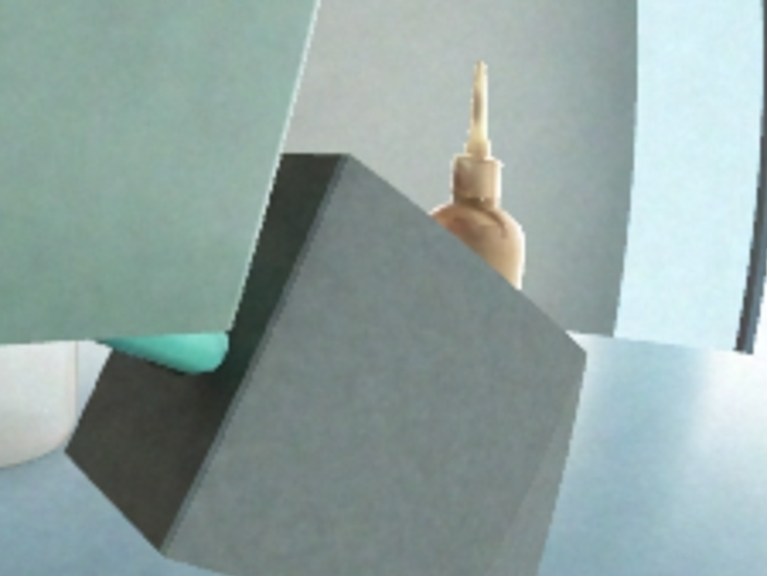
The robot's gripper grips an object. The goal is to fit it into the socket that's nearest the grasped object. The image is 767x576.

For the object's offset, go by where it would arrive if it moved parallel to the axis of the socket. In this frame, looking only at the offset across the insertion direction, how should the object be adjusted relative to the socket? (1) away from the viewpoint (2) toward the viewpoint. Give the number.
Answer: 1

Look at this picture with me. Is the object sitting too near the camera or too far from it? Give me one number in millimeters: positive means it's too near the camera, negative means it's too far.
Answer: +8.2 mm

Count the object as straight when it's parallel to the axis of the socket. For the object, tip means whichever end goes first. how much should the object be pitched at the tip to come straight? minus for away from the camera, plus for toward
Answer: +16°

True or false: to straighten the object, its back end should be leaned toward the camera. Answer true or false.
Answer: false
